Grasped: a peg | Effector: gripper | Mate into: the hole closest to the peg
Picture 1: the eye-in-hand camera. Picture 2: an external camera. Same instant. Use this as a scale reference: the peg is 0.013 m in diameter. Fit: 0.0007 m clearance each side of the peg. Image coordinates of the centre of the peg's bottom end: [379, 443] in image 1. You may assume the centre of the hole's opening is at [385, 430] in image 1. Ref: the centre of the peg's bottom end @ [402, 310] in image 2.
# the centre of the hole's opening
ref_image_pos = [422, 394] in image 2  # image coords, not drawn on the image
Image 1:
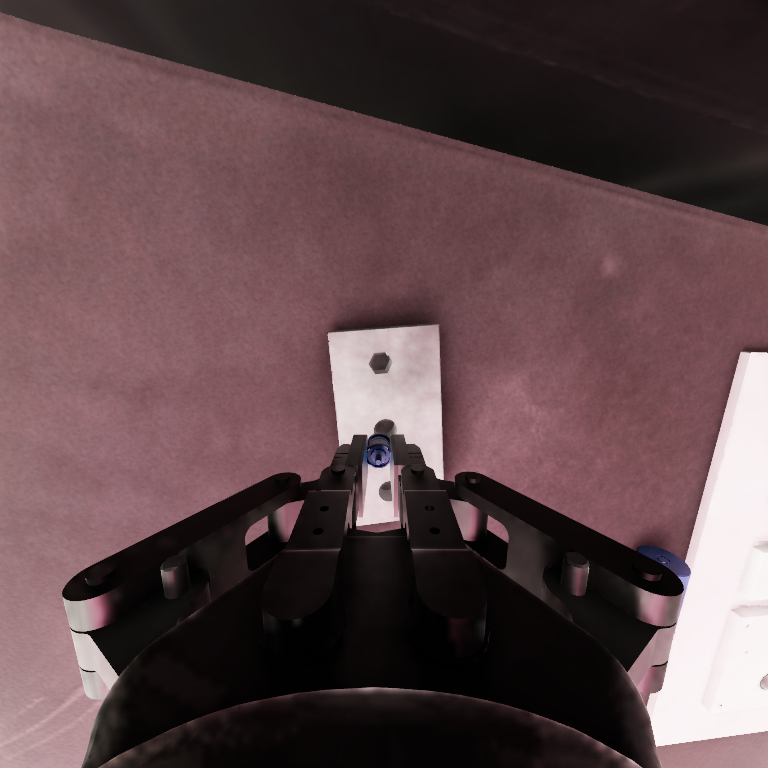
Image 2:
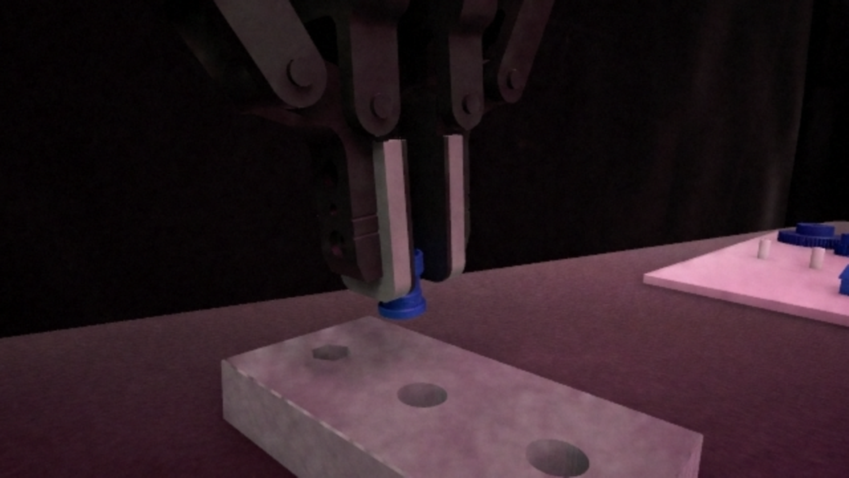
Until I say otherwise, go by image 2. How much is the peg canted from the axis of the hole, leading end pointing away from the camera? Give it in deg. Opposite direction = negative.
4
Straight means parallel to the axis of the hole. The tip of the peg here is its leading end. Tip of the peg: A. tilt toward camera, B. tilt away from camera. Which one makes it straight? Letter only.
A
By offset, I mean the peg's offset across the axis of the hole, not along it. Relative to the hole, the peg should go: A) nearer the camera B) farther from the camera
B
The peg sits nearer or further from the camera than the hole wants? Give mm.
Nearer, 3 mm.
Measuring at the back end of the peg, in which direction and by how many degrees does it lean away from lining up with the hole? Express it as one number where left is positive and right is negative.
+5°
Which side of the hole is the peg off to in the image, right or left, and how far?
Left, 6 mm
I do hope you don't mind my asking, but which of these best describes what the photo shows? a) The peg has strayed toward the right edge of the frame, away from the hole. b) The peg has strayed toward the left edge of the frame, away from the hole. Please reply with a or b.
b
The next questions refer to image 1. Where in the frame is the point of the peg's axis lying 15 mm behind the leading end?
[378, 455]
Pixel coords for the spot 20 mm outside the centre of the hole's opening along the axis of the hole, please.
[389, 443]
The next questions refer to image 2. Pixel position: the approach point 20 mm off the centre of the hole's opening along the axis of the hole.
[424, 327]
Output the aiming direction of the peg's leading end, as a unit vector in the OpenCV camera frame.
[0.06, 0.97, 0.24]
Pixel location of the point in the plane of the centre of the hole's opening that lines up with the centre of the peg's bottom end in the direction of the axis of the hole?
[400, 398]
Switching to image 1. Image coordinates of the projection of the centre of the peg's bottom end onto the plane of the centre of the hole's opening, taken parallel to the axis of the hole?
[375, 427]
